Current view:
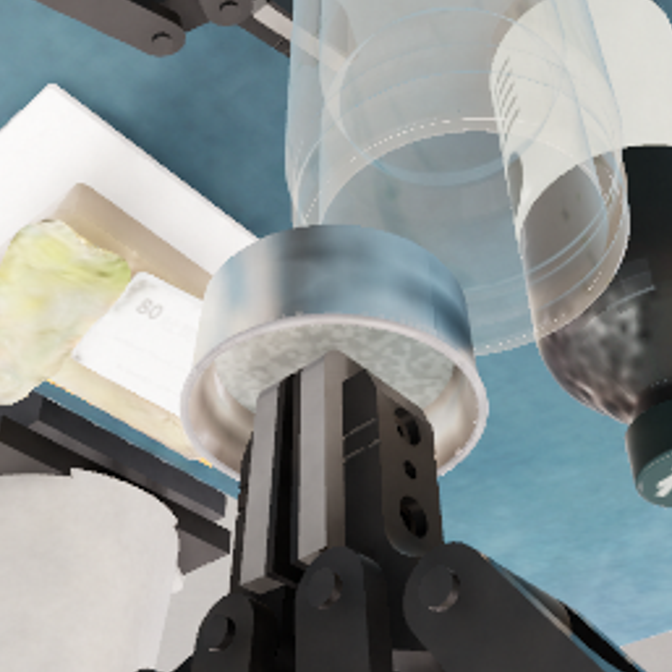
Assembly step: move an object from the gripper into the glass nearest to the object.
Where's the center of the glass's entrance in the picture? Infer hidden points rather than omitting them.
(462, 254)
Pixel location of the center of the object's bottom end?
(335, 322)
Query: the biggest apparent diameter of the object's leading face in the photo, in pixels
266 px
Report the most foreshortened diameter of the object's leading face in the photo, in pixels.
178 px
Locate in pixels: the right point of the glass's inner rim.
(609, 245)
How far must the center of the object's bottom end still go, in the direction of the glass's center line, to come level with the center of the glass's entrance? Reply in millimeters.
13.0 mm
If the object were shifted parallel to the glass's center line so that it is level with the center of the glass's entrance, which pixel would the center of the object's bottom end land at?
(335, 271)
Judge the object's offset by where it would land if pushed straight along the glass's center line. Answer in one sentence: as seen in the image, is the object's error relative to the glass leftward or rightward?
Its error is leftward.
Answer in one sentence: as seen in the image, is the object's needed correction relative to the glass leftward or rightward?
Its needed correction is rightward.
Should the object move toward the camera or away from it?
toward
